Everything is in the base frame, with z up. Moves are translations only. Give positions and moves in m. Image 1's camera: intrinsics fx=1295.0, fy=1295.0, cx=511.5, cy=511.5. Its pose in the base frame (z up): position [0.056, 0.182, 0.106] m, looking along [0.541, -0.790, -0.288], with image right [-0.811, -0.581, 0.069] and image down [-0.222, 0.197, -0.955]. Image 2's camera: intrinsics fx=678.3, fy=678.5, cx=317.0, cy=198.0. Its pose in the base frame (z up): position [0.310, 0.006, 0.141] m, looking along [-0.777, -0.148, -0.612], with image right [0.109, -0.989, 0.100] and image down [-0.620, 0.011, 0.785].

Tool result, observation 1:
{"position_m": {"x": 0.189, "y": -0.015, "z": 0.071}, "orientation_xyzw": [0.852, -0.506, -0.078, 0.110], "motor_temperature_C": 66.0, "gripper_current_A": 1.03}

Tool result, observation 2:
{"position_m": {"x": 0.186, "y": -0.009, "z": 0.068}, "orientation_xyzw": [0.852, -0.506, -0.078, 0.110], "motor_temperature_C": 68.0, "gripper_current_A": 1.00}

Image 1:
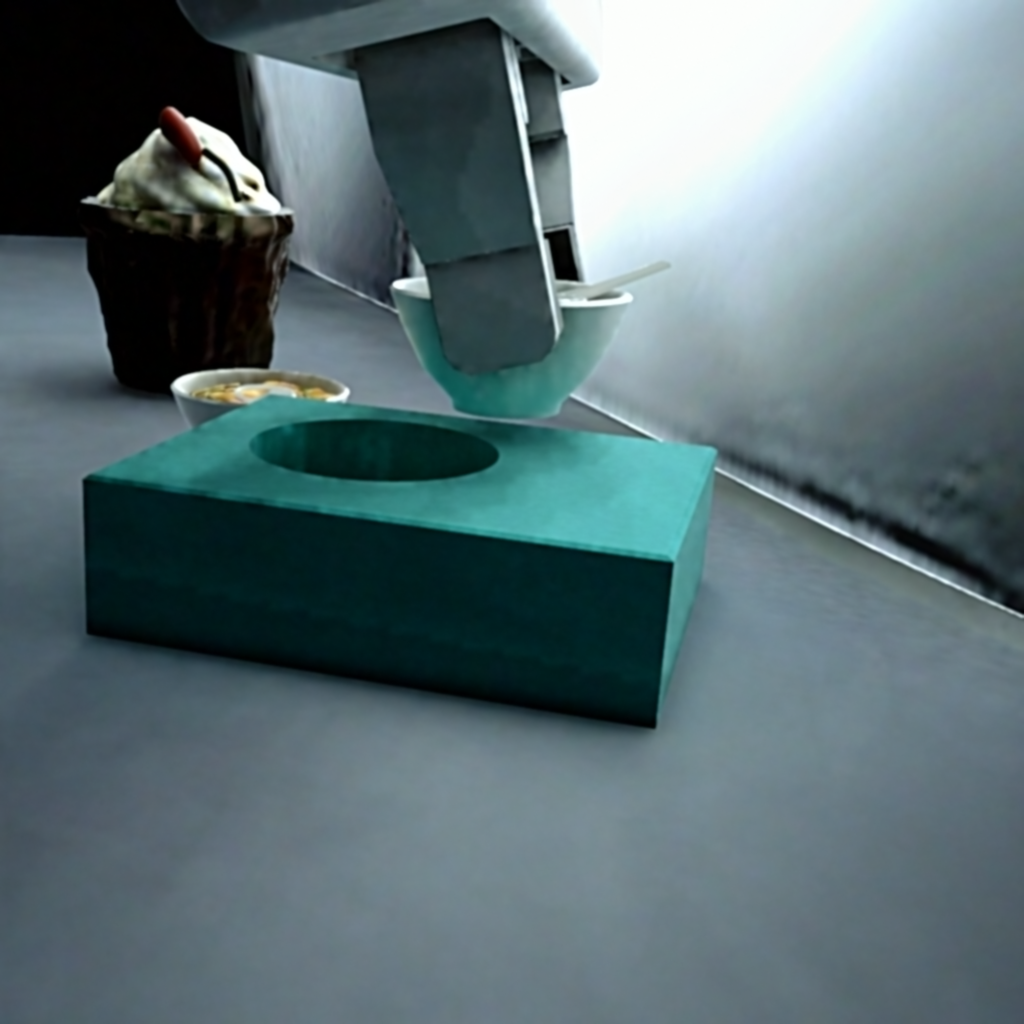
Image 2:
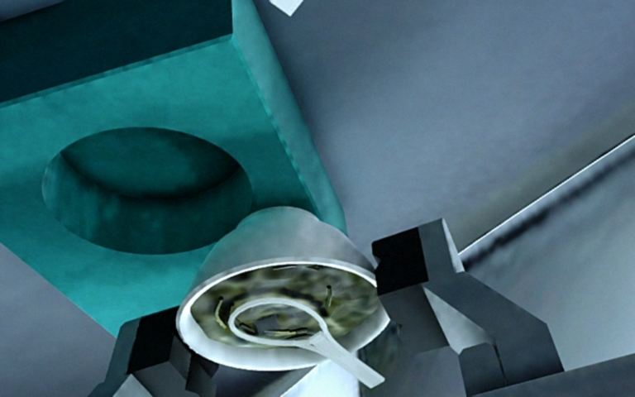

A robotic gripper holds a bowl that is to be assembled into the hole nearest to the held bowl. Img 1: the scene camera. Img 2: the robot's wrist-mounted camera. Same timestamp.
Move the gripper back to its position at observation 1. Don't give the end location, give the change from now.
{"x": 0.003, "y": -0.006, "z": 0.003}
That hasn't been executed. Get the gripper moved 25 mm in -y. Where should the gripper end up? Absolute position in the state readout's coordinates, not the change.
{"x": 0.186, "y": -0.034, "z": 0.068}
